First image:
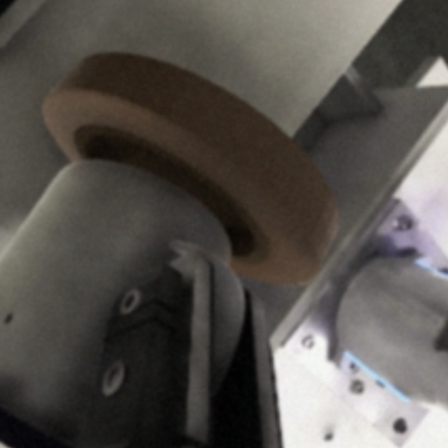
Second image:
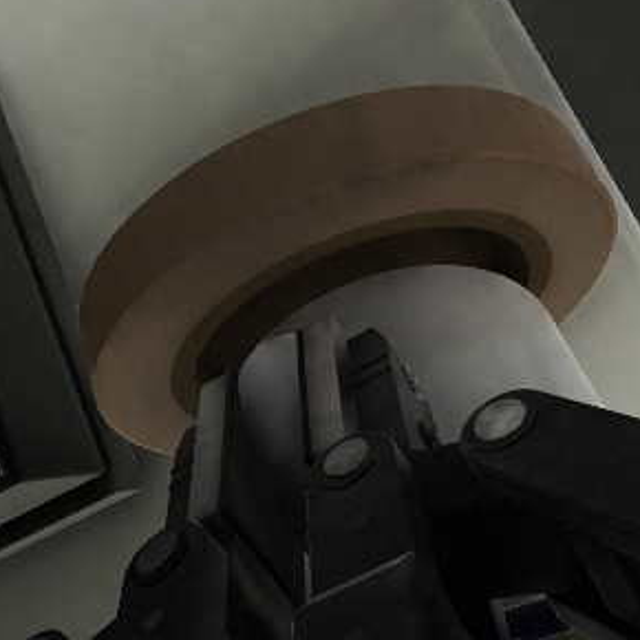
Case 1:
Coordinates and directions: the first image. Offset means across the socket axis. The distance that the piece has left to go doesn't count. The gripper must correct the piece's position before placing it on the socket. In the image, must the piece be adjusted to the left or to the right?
To the right

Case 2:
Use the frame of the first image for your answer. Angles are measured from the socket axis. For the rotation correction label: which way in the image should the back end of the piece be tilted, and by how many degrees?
Left, 7°

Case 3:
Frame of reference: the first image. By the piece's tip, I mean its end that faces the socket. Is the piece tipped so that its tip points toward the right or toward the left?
Its tip points toward the left.

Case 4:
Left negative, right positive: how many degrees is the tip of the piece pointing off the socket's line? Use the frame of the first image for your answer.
-7°

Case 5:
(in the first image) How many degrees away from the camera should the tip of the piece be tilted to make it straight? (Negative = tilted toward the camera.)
-11°

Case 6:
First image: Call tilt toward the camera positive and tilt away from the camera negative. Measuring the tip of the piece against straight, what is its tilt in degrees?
-11°

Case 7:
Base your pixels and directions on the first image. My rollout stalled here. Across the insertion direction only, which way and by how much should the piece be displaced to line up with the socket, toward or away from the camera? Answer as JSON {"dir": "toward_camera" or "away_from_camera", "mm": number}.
{"dir": "toward_camera", "mm": 7}

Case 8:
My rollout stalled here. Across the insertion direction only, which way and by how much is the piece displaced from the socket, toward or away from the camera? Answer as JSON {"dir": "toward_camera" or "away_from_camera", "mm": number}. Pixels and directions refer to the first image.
{"dir": "away_from_camera", "mm": 7}

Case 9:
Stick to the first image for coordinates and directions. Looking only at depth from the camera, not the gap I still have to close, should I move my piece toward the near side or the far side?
Toward the near side.
